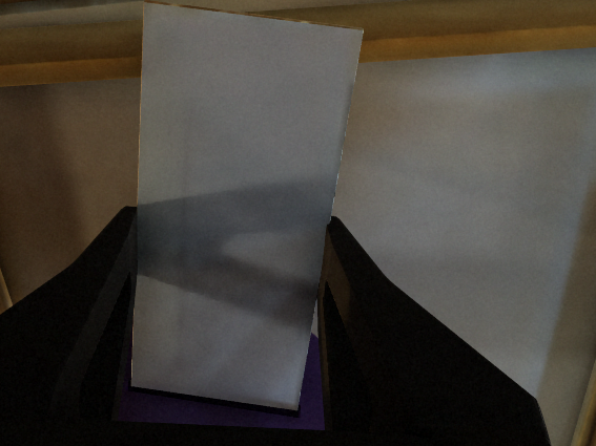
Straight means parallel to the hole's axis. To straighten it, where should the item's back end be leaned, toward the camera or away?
It should be leaned toward the camera.
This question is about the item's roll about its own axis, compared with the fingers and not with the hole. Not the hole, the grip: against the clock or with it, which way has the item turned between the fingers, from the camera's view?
with
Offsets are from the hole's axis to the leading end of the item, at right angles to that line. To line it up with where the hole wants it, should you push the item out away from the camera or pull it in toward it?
Push out
